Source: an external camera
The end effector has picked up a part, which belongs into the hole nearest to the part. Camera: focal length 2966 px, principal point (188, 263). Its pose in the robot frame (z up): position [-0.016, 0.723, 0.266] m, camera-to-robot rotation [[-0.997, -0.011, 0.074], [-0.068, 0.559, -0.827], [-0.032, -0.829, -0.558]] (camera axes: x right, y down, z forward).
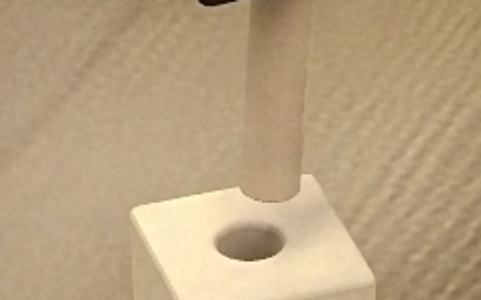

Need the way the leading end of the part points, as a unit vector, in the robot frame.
[0.08, 0.05, -1.00]

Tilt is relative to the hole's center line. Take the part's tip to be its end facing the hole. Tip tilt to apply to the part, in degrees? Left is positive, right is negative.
-4°

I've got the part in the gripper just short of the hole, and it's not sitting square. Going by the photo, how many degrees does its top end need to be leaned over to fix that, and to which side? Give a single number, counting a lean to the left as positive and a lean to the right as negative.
4°

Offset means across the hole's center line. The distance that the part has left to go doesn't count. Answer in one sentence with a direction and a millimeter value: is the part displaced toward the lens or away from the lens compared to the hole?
It is displaced 2 mm toward the lens.

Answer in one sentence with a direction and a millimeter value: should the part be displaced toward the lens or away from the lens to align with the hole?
It should be displaced 2 mm away from the lens.

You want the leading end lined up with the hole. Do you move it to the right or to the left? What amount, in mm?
3 mm left

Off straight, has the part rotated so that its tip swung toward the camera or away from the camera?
Toward the camera

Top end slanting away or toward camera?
away

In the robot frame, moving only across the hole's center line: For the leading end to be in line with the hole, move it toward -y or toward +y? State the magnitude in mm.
2 mm -y

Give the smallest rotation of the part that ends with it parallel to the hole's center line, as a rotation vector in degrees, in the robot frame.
[-3, 4, 0]

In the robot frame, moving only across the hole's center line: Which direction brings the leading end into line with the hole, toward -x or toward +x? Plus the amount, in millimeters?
3 mm +x
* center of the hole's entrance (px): (249, 238)
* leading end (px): (269, 188)
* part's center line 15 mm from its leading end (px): (275, 95)
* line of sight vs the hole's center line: 57°
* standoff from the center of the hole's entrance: 10 mm
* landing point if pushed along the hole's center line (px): (270, 245)
